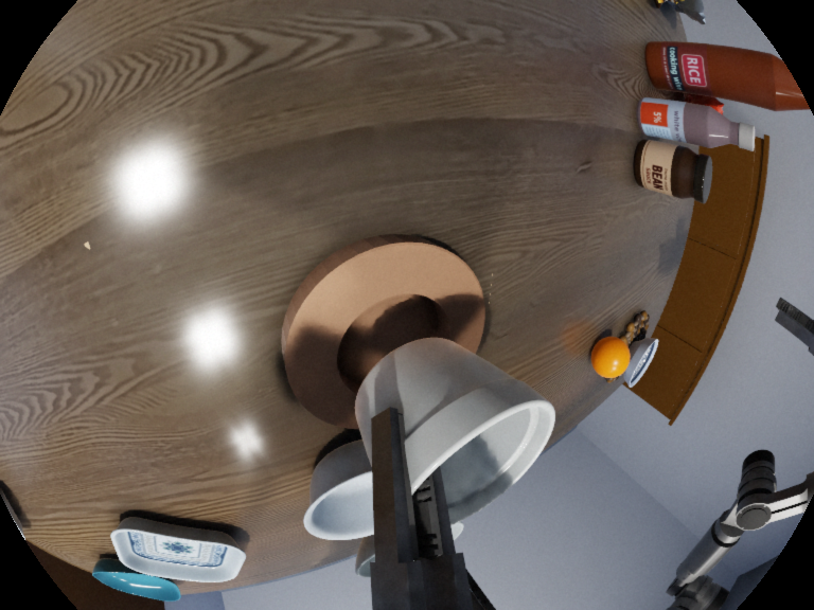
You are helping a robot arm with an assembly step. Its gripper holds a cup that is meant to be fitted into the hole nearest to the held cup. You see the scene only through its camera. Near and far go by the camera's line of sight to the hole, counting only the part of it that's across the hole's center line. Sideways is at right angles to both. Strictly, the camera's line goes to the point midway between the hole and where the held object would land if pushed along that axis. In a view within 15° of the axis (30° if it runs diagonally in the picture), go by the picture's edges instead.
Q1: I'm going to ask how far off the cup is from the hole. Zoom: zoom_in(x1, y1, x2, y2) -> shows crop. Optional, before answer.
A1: zoom_in(260, 220, 540, 500)
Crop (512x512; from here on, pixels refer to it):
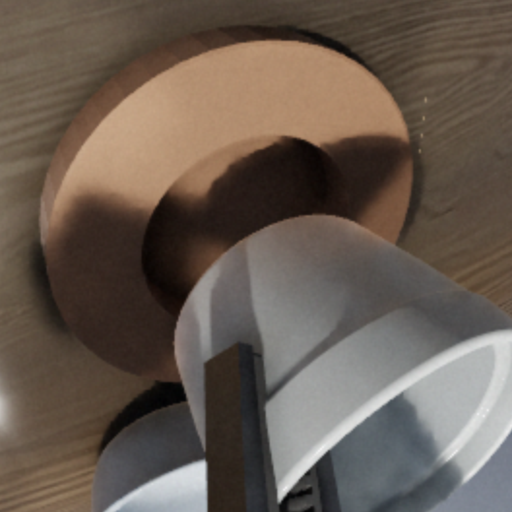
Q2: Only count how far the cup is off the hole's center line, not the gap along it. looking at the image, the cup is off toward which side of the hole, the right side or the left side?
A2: the left side
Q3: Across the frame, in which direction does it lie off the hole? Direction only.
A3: left
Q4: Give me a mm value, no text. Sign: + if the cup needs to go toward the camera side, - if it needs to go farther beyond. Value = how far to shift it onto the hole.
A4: 4
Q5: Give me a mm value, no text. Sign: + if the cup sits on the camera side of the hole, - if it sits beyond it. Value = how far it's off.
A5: -4
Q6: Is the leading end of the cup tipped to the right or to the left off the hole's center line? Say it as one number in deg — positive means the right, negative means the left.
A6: -1
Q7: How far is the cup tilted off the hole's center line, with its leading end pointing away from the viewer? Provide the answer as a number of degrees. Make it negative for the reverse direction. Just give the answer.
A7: 0
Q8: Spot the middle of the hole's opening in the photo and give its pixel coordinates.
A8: [252, 240]
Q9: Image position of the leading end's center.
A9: [281, 311]
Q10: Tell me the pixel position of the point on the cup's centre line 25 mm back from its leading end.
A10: [324, 365]
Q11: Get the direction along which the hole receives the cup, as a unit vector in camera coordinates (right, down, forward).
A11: [-0.44, -0.42, 0.79]
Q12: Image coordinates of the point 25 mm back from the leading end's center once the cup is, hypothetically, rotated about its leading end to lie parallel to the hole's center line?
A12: [322, 366]
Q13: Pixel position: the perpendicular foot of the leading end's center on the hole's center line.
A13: [293, 293]
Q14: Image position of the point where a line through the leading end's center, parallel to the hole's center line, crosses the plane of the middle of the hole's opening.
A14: [242, 257]
